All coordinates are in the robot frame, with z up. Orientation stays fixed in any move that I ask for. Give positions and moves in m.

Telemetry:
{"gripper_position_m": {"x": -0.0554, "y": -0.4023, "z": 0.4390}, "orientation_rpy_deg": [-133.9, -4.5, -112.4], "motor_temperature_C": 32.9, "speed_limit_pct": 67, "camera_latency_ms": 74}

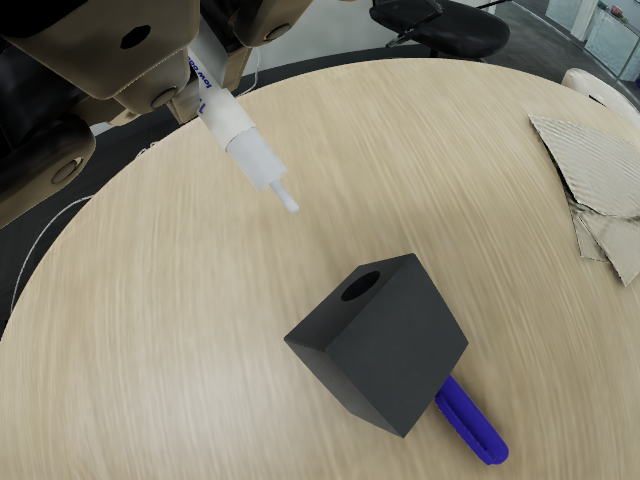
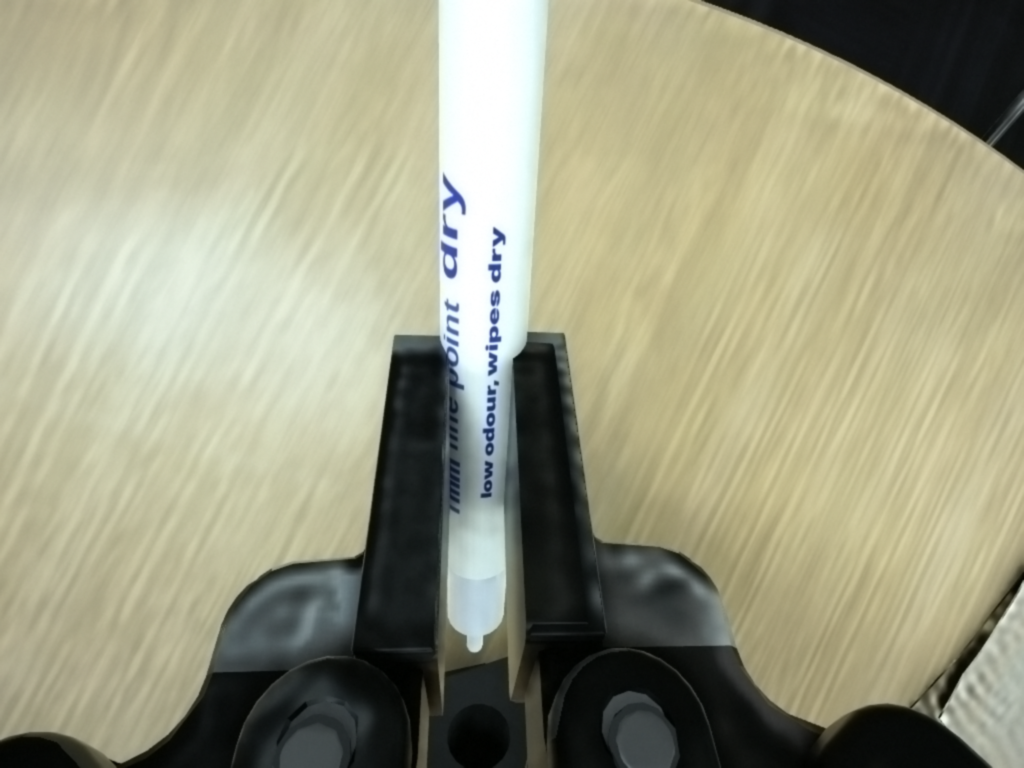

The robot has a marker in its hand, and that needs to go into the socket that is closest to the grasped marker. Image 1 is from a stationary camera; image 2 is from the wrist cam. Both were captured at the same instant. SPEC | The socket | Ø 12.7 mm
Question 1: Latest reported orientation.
[-133.9, -4.5, -112.4]
